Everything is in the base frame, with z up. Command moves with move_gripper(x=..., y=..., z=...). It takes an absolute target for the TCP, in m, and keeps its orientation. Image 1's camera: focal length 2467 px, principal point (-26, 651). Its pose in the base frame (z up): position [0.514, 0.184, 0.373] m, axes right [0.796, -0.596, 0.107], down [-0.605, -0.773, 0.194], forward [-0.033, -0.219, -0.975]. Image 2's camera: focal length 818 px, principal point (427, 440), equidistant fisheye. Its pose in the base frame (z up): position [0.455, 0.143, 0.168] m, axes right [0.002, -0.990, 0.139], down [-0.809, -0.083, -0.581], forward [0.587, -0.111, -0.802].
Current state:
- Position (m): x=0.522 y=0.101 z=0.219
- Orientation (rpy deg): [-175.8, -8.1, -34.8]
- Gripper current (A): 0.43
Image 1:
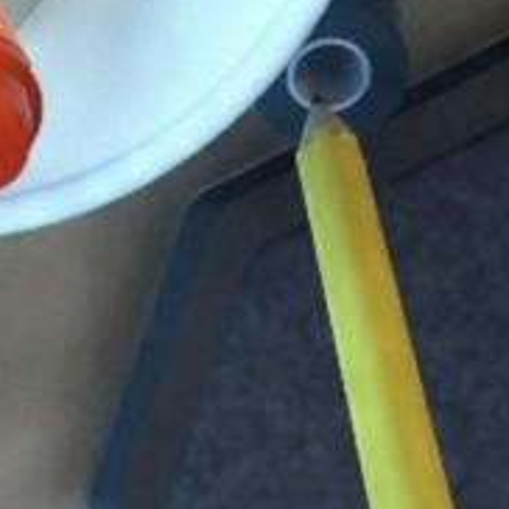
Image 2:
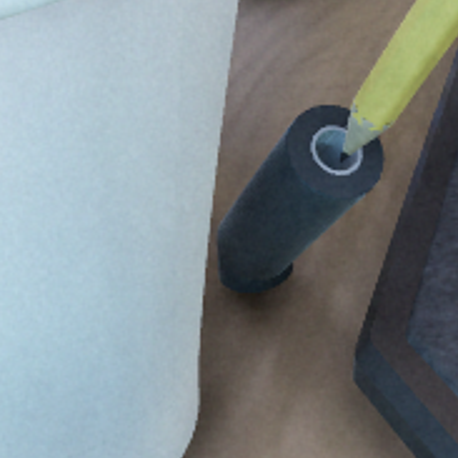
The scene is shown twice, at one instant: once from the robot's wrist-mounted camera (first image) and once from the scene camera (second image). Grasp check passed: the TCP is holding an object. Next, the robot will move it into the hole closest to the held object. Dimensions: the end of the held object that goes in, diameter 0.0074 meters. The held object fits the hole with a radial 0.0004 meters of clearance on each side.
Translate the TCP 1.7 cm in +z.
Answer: move_gripper(x=0.522, y=0.101, z=0.236)

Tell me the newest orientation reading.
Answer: [-175.8, -8.1, -34.8]

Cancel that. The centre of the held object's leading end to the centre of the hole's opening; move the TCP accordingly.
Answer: move_gripper(x=0.524, y=0.102, z=0.220)
